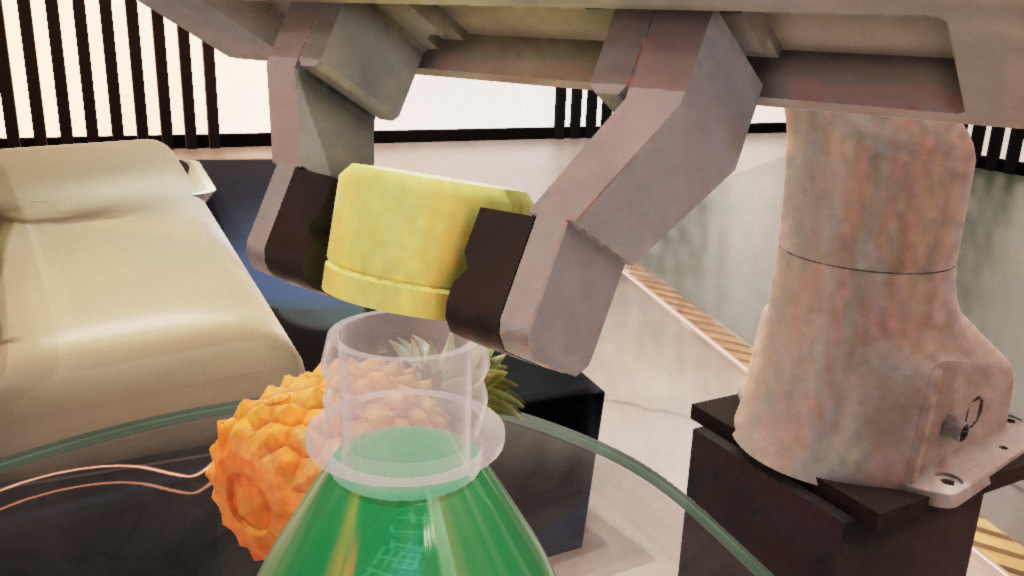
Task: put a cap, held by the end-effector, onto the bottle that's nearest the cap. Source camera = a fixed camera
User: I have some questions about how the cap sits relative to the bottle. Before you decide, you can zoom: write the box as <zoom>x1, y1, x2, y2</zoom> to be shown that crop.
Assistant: <zoom>330, 40, 680, 390</zoom>
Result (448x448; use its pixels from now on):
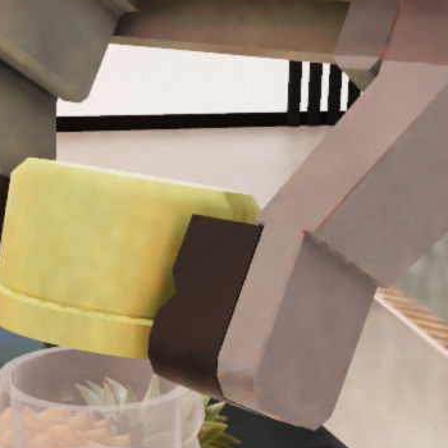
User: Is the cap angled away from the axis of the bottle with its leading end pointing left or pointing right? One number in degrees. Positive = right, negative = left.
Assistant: -8
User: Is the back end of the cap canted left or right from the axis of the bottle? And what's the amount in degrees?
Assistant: 8° right
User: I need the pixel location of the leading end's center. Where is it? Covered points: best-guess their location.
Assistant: [117, 332]
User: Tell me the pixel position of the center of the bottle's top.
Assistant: [97, 374]
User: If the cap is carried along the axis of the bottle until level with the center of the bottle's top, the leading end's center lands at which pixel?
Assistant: [117, 379]
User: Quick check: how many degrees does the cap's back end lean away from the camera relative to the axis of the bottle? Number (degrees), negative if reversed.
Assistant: +8
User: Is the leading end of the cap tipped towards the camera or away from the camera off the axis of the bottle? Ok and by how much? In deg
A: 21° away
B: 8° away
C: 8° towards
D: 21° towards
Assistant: C
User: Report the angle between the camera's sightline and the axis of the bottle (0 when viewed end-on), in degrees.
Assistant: 70
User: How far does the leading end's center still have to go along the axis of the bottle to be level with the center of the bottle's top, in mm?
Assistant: 6.2 mm
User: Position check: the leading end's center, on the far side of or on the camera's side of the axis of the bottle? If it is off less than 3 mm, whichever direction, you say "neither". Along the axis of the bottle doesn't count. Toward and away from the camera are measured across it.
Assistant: neither
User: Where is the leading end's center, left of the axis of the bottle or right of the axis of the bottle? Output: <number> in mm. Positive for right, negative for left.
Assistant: +2.4
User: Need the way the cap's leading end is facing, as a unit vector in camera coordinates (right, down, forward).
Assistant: [-0.16, 0.98, 0.13]
